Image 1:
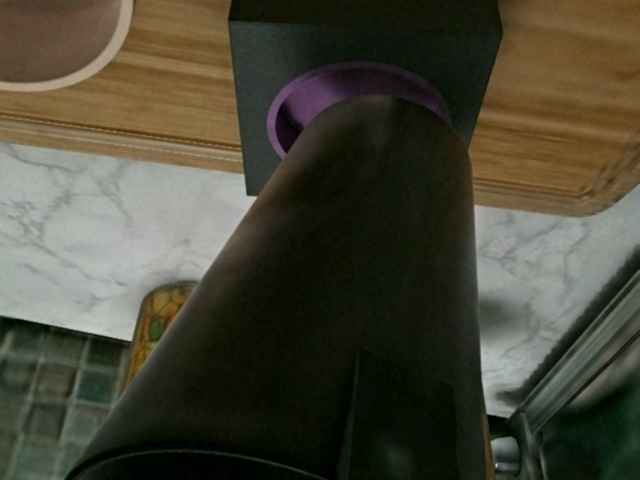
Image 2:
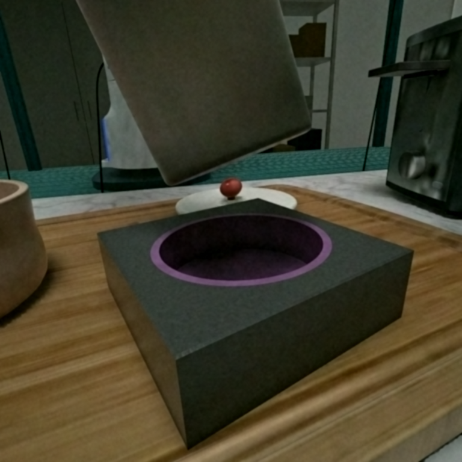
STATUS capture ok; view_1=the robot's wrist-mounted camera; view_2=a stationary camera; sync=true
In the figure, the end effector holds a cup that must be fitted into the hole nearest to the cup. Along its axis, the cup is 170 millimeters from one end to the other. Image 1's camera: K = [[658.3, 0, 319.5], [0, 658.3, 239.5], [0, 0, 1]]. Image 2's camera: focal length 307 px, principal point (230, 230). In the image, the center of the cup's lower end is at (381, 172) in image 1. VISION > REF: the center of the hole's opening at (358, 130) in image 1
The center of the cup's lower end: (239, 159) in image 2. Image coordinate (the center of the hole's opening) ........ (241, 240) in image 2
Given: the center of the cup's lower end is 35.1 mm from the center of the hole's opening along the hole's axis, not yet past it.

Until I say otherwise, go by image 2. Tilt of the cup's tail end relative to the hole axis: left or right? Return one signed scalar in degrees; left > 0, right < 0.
+19

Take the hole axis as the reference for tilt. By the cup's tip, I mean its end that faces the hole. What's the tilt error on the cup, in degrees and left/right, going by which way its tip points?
19° right

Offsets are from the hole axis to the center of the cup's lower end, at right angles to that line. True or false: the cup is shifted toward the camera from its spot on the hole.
False

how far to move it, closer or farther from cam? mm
closer, 15.1 mm

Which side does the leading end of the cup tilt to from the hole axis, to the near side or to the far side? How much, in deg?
9 degrees to the near side

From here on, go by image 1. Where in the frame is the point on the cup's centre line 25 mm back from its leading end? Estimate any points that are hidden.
(371, 205)

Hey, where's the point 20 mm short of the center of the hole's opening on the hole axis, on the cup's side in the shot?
(358, 164)

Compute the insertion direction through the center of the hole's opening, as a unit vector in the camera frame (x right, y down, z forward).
[0.04, -0.82, 0.57]

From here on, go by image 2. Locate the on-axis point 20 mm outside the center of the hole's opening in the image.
(239, 198)

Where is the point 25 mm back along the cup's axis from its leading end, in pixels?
(219, 107)

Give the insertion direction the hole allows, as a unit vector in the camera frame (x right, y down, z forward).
[0.04, 0.93, 0.36]

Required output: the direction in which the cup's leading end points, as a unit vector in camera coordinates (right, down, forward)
[0.37, 0.91, 0.18]

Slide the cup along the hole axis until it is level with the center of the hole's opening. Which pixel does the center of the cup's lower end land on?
(241, 228)

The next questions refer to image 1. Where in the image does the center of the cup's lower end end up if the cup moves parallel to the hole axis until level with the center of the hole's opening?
(380, 111)

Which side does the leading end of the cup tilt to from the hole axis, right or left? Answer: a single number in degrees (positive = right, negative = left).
+9
